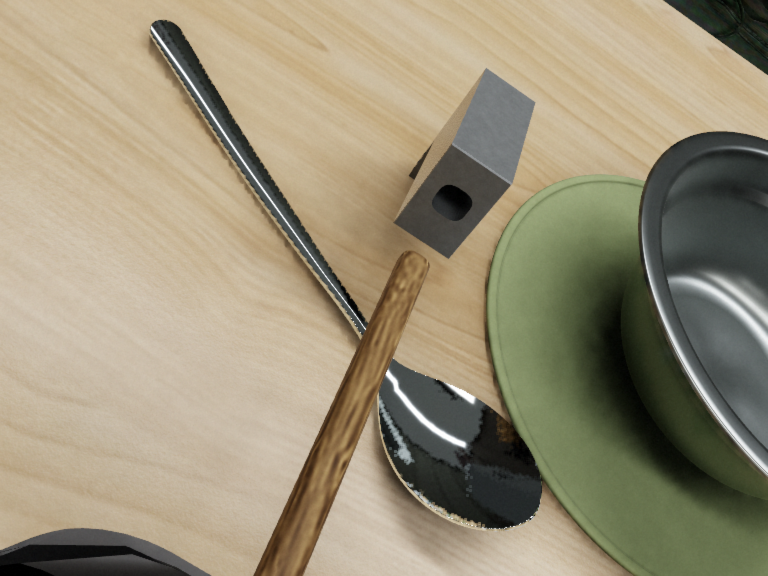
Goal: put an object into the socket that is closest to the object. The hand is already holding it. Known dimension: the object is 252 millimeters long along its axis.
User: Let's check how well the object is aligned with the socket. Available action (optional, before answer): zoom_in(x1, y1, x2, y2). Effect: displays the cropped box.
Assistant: zoom_in(310, 90, 550, 330)
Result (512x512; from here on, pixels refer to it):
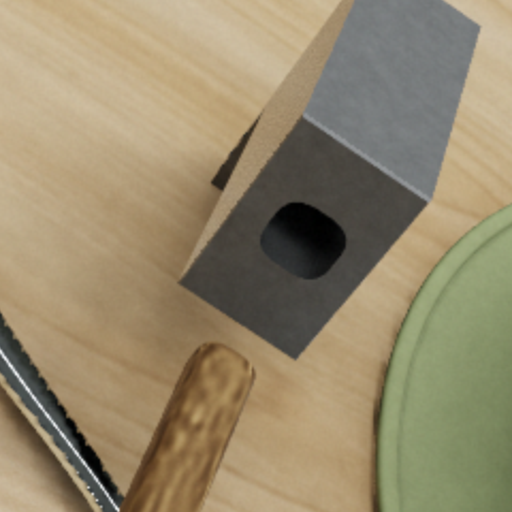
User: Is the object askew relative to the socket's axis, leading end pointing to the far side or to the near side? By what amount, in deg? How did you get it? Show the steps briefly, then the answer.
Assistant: If it were straight, the object would be seen about 37° from end-on
It's seen about 37° from end-on
Its tail end leans 37 - 37 = 0°
So: 0 degrees
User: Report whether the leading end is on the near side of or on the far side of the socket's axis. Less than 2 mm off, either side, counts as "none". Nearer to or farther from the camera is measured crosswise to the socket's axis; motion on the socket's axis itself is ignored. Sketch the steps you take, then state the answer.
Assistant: Leading end at (220, 370), socket at (302, 241)
Gap along the axis ≈ 25.7 mm
Pushed straight in, it lands at (270, 253)
Its miss has a component of 23.1 px to the far side
Scale that way ≈ 7.06 px/mm
Offset = 23.1 / 7.06 = 3.3 mm
So: far side
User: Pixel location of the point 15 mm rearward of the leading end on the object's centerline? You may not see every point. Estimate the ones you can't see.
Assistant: (185, 450)
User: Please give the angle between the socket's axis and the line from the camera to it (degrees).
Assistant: 32
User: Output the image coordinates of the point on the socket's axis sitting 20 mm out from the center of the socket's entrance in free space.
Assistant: (267, 330)
